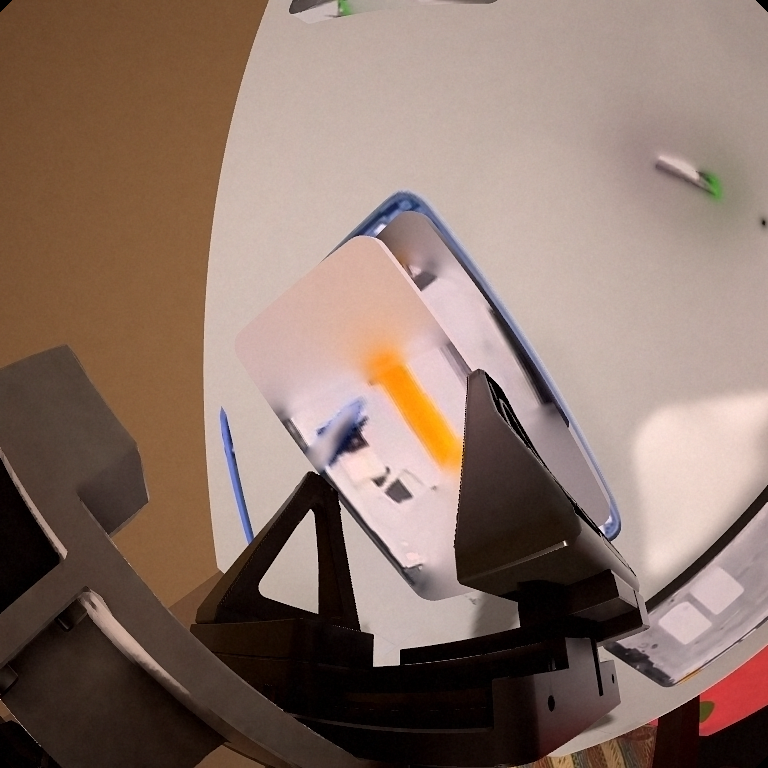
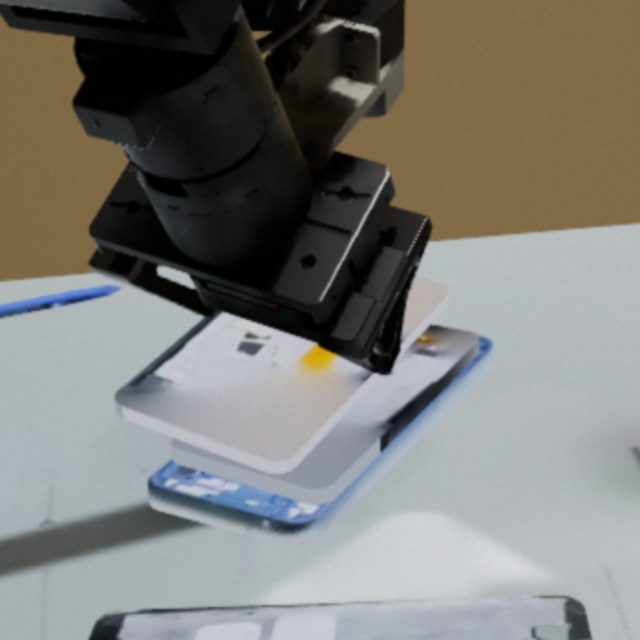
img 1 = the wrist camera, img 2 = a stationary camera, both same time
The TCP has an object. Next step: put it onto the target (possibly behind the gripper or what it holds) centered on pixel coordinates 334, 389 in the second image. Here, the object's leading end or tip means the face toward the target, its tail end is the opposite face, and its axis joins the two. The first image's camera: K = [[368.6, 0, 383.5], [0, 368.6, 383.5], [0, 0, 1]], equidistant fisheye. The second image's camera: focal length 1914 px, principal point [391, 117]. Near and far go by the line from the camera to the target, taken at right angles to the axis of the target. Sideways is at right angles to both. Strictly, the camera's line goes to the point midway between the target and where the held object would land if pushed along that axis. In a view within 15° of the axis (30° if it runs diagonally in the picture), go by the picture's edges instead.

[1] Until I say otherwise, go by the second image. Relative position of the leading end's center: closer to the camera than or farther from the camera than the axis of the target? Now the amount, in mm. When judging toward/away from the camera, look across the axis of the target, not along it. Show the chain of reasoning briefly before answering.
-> The second image: leading end at [293, 350], target at [334, 389]
The first image: leading end at [404, 442], target at [451, 407]
Let g be the gap along the axis, d the offset away from the second image's camera, and s the offset to the right in the second image
s ≈ -16.0 mm
In the second image it looks 16.8 mm out along the axis: 0.89 g + 0.45 d + 0.01 s = 16.8
In the first image it looks -3.2 mm across the axis (down is positive): -0.95 d - 0.3 s = -3.2
Solving: g = 14.8 mm, d = 8.4 mm
Answer: Farther, 8.4 mm
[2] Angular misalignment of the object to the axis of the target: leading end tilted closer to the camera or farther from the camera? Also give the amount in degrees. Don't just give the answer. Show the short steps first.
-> Leading end at [293, 350]
10 mm back along its center line: [294, 330]
If it were straight, that would be at [292, 328]
The difference has a component of 1.4 px closer to the camera
At about 1.04 px/mm, that's 1.4 / 1.04 = 1.3 mm
Its tail end leans asin(1.3 / 10) = 7° that way, so its leading end points farther from the camera
Answer: Farther, 7°
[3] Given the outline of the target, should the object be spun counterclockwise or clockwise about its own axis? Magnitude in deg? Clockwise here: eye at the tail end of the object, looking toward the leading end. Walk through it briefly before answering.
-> Across its leading end, its midline runs from [211, 323] to [380, 379]
Matched to the target, that would run from [211, 322] to [379, 379]
So it's rolled about 1° counterclockwise
Answer: Clockwise, 1°
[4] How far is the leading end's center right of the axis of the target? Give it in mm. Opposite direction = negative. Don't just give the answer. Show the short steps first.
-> Leading end at [293, 350], target at [334, 389]
Gap along the axis ≈ 14.7 mm
Pushed straight on, it lands at [295, 383]
Its miss has a component of 38.8 px left
Scale that way ≈ 2.43 px/mm
Offset = 38.8 / 2.43 = 16.0 mm
Answer: -16.0
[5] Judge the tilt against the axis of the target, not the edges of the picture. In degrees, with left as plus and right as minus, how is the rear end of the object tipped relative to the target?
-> -4°
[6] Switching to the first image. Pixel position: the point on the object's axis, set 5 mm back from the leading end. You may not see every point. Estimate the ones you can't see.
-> [399, 448]
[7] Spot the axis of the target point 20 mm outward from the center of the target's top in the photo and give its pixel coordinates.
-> [432, 426]
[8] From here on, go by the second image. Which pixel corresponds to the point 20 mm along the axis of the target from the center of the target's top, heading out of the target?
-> [332, 345]
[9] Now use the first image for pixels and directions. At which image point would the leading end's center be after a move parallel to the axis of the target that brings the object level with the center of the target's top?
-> [419, 428]
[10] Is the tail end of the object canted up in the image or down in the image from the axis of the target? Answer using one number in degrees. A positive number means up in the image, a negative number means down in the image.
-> -6
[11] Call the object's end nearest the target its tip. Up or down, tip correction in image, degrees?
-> Down 6°
